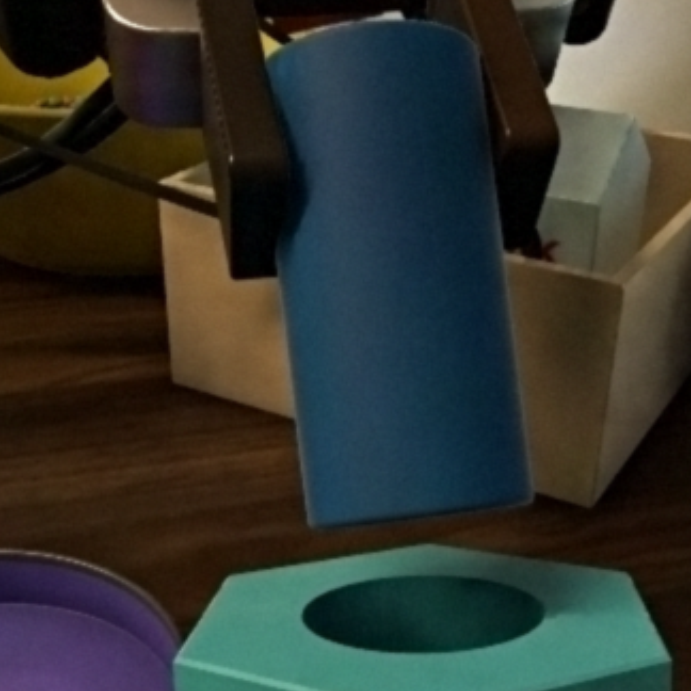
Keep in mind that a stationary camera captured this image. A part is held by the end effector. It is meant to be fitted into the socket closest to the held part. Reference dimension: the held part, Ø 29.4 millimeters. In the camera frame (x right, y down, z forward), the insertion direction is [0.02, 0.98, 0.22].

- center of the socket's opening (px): (423, 610)
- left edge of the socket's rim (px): (302, 612)
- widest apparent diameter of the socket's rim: 243 px
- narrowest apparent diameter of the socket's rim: 78 px
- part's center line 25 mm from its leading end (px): (398, 326)
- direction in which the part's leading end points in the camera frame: [0.12, 0.99, -0.01]
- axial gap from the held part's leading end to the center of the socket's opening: 12.8 mm
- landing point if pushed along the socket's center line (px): (423, 610)

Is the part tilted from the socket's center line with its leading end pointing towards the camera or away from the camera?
towards

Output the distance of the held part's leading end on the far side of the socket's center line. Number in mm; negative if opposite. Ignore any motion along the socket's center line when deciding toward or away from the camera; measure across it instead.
-0.2
